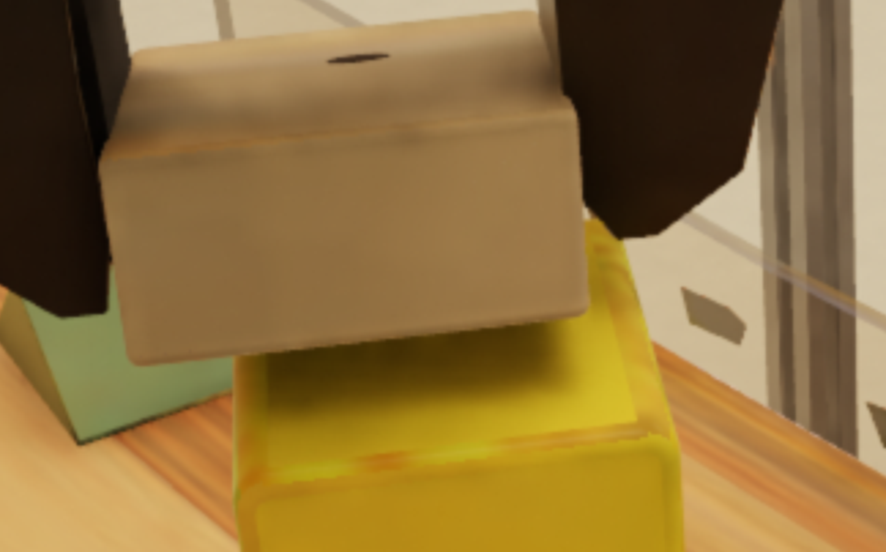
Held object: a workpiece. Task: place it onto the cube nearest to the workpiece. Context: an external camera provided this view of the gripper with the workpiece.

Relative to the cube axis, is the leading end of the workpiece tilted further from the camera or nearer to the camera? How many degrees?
Nearer, 11°
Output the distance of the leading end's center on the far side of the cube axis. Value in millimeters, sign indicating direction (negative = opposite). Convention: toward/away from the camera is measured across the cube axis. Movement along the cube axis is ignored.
3.4
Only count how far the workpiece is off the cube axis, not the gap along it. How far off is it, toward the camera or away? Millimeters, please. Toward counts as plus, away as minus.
-3.4 mm
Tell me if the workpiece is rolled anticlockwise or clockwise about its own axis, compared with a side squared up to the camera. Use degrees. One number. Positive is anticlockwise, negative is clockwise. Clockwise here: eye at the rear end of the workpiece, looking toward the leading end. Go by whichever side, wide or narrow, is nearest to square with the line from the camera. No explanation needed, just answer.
-1
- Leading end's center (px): (357, 273)
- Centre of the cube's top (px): (438, 332)
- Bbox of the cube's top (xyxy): [232, 209, 672, 474]
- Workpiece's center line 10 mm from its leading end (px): (340, 134)
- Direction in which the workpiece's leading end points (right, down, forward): [0.11, 0.95, 0.30]
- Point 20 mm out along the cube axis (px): (410, 66)
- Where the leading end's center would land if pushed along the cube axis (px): (362, 315)
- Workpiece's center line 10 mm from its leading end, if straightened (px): (341, 144)
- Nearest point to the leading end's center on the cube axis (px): (434, 289)
